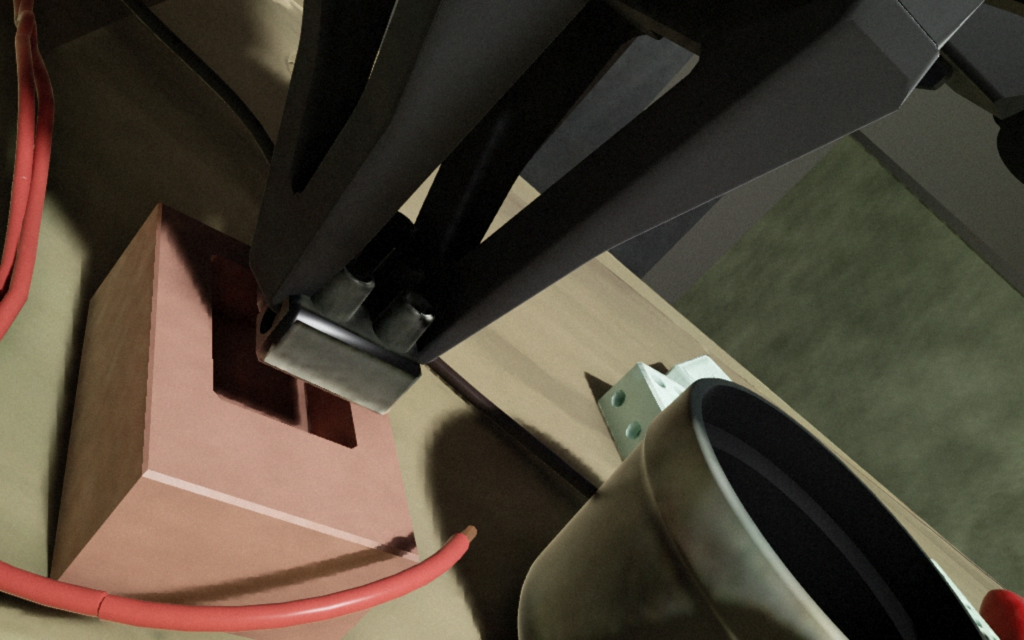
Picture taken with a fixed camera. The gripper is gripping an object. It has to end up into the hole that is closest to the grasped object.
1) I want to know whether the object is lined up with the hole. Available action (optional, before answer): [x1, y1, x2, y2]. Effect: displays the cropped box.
[150, 210, 500, 560]
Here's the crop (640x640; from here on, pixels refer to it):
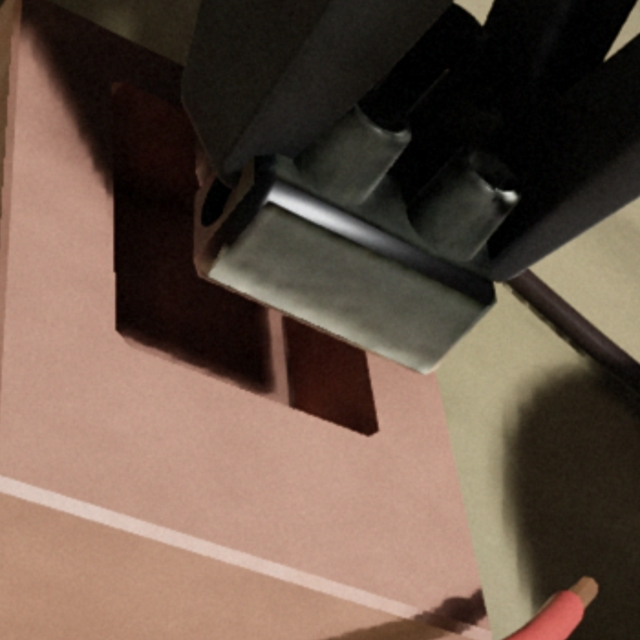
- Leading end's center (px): (304, 208)
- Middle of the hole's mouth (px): (240, 251)
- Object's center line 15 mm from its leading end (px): (412, 76)
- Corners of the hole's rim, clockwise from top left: (110, 75), (336, 182), (381, 442), (115, 341)
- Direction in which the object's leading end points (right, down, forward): [-0.63, 0.68, 0.37]
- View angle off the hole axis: 59 degrees
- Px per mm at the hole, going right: 12.4
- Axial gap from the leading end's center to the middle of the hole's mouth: 7 mm
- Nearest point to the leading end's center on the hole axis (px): (288, 193)
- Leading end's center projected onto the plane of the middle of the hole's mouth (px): (256, 265)
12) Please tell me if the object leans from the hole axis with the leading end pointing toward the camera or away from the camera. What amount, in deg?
Away, 1 degree
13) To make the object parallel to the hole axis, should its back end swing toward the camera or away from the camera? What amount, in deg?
Away, 1 degree
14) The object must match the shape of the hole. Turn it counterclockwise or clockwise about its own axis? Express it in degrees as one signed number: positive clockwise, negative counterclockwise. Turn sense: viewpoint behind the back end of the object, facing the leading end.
-4
